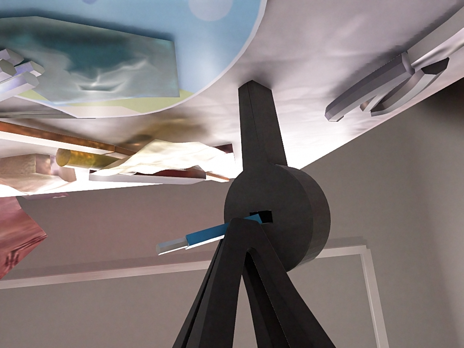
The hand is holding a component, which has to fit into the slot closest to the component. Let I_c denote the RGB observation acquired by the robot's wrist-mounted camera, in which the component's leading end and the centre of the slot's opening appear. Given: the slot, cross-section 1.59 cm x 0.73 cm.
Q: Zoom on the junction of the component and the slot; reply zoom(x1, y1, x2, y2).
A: zoom(150, 150, 300, 300)
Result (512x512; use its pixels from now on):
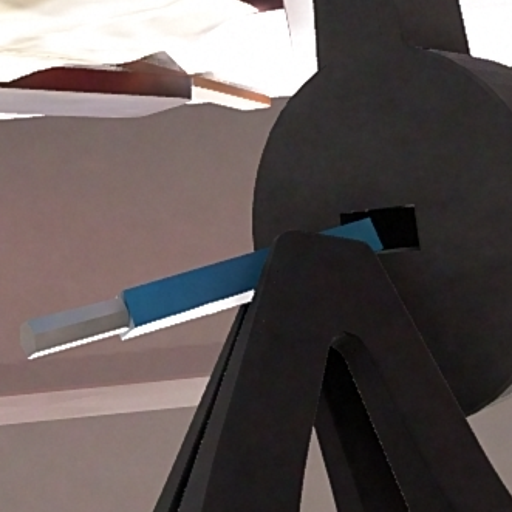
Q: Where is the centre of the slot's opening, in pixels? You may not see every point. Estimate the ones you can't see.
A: (378, 230)
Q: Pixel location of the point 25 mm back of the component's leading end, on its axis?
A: (221, 285)
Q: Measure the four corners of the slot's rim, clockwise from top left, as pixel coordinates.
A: (339, 213), (414, 204), (420, 250), (344, 256)
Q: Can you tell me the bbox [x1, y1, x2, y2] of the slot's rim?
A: [339, 204, 420, 256]
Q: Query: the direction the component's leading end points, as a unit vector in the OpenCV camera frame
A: [0.80, -0.10, 0.60]
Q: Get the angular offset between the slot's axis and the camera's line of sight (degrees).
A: 38
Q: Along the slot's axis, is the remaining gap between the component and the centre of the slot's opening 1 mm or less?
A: No
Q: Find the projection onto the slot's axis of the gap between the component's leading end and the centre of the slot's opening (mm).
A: 10
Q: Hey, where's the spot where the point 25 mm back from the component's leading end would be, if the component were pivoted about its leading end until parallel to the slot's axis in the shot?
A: (238, 261)
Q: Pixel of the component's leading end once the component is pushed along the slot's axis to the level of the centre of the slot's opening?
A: (396, 240)
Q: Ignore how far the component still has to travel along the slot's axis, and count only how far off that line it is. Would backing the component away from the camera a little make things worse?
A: No
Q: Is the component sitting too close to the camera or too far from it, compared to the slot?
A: Too close
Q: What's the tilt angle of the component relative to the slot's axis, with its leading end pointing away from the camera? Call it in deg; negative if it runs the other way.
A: -10
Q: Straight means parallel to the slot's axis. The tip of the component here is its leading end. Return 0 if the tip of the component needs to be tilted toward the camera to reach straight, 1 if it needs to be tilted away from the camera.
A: 1
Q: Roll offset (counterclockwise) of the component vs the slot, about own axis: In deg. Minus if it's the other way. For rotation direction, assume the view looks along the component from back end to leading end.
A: 17
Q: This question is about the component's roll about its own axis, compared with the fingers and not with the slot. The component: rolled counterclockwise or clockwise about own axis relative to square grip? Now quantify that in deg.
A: 1° clockwise
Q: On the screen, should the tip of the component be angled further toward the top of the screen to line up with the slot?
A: No
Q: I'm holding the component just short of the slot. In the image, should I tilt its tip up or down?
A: Down
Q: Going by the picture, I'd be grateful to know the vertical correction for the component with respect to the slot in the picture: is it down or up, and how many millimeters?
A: Up, 2 mm
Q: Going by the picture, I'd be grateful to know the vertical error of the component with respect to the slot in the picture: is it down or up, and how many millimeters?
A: Down, 2 mm
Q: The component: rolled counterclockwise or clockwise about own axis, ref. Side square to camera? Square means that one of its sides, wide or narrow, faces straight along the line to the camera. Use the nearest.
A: Counterclockwise
